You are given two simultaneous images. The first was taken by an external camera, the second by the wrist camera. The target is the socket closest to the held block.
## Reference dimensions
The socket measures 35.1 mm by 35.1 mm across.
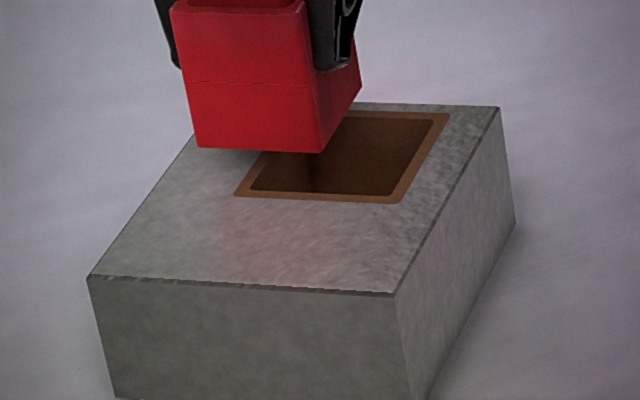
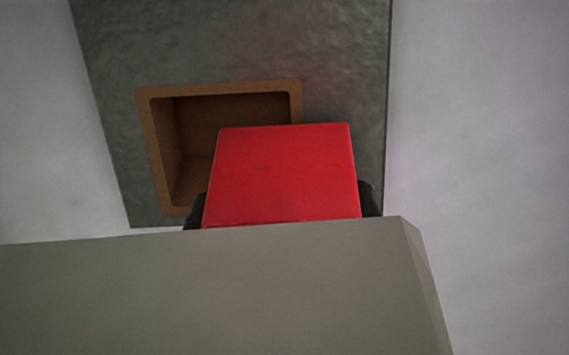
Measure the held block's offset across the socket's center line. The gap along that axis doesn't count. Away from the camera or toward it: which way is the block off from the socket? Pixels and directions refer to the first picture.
away

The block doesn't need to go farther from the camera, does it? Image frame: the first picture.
No, it doesn't.

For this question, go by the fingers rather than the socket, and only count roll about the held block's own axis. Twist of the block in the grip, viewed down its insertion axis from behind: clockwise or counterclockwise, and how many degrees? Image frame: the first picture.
Clockwise 2°

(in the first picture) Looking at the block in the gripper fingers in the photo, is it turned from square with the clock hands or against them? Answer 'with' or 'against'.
with

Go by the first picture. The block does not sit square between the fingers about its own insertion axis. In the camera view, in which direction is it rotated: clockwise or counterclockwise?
Clockwise

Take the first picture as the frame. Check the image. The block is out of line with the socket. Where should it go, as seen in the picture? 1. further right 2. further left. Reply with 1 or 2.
1
